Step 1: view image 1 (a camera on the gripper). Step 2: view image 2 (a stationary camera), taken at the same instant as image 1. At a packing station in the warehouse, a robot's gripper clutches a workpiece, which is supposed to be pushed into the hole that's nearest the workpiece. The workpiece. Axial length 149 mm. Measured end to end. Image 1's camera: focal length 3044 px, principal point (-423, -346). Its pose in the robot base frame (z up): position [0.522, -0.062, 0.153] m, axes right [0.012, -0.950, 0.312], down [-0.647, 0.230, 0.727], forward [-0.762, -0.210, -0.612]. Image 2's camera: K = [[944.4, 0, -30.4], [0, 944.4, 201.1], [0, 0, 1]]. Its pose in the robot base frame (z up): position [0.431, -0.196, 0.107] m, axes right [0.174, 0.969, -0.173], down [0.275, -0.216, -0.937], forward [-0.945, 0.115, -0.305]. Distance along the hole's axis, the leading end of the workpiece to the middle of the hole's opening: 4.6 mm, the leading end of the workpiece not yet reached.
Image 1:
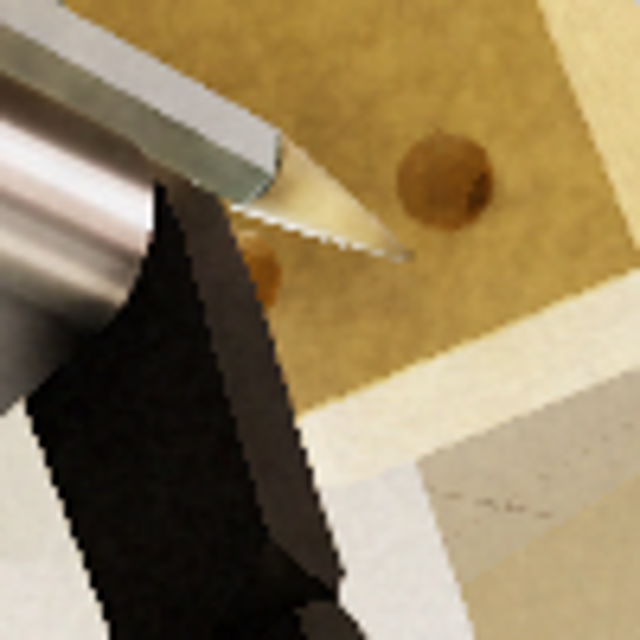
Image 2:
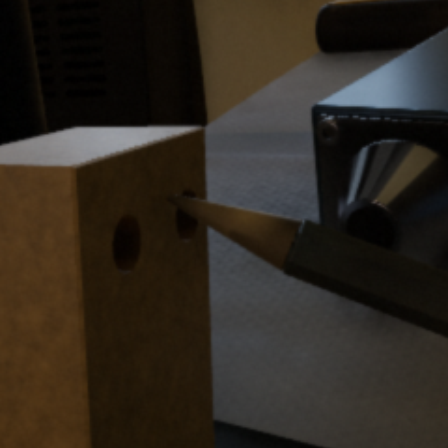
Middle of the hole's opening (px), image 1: (444, 182)
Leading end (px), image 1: (409, 258)
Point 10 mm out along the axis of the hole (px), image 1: (381, 157)
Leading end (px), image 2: (167, 197)
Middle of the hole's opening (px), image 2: (127, 243)
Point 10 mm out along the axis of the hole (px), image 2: (200, 249)
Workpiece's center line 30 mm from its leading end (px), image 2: (408, 288)
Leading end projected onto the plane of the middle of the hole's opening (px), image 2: (135, 195)
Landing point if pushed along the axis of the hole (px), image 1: (438, 268)
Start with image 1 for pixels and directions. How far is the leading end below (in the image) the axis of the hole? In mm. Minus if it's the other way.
6.2
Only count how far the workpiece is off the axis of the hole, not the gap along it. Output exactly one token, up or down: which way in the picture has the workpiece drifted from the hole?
down
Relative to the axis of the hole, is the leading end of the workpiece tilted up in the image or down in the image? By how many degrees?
Down, 8°
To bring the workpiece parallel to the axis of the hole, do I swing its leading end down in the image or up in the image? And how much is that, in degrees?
Up, 8°
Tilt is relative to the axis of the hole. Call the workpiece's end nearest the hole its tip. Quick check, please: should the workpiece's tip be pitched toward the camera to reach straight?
No
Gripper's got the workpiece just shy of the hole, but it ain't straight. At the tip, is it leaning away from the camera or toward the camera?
Toward
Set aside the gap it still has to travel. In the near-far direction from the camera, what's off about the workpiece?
It's too near the camera.
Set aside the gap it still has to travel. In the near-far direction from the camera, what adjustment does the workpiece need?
Move it farther from the camera.
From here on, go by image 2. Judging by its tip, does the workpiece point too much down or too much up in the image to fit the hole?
up
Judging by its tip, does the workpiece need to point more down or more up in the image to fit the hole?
down
